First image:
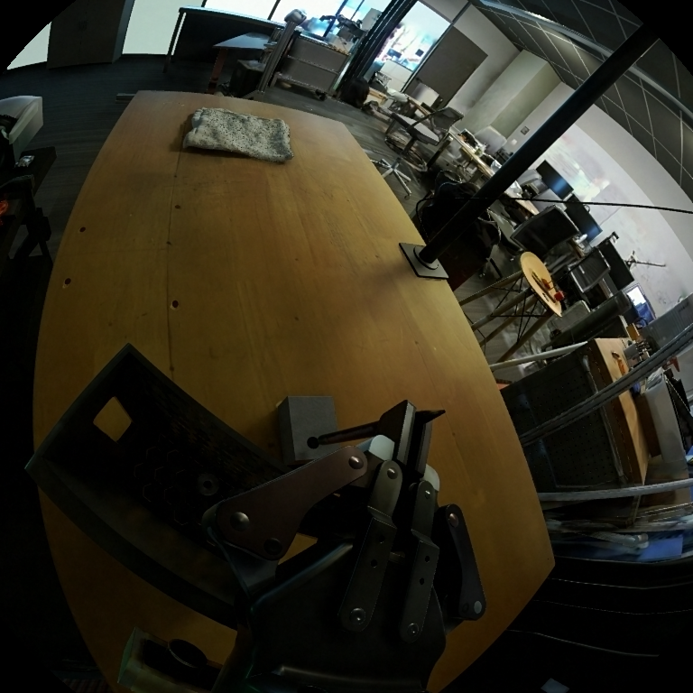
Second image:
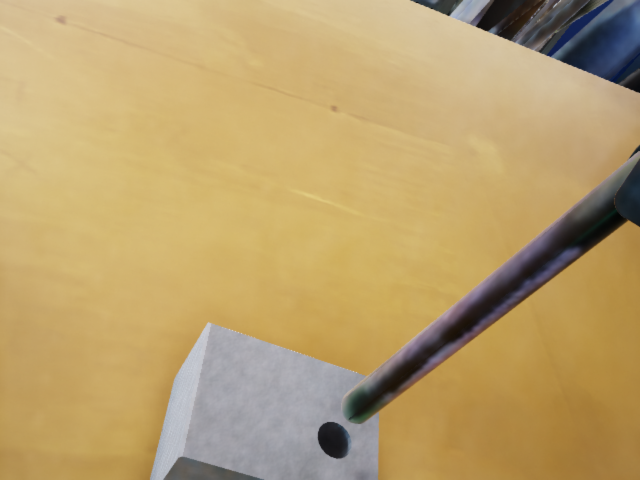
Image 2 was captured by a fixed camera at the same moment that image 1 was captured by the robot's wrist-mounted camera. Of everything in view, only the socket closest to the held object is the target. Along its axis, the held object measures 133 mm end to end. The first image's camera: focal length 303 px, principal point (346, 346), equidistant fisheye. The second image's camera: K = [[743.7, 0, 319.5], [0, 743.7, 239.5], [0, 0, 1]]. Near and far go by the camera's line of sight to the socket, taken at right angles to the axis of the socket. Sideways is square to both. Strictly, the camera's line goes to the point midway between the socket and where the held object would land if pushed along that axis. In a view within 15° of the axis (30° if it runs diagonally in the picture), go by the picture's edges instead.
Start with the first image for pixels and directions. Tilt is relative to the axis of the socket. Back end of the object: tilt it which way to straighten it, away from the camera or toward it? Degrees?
Away from the camera, 2°
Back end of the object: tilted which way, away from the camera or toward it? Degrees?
Toward the camera, 2°
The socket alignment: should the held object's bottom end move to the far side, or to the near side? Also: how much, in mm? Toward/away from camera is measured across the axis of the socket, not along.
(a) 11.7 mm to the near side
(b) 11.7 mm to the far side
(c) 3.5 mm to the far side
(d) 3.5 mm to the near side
d
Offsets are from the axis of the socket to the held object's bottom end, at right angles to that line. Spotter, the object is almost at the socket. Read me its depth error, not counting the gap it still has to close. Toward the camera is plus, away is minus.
-3.5 mm
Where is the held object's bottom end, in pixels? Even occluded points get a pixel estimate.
(321, 440)
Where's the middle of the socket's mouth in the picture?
(313, 442)
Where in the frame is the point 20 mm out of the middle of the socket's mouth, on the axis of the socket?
(322, 438)
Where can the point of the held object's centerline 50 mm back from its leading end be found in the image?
(352, 434)
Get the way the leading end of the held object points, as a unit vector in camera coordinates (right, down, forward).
[-0.48, 0.35, 0.81]
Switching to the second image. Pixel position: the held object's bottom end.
(351, 411)
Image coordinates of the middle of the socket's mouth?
(334, 439)
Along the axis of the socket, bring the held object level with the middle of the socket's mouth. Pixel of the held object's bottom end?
(335, 427)
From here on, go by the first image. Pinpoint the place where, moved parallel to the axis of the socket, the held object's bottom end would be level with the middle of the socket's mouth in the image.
(317, 442)
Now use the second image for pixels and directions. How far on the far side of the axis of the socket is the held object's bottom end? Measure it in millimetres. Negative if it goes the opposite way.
3.1
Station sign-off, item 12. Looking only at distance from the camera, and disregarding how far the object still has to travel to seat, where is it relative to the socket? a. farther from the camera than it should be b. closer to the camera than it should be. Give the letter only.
a
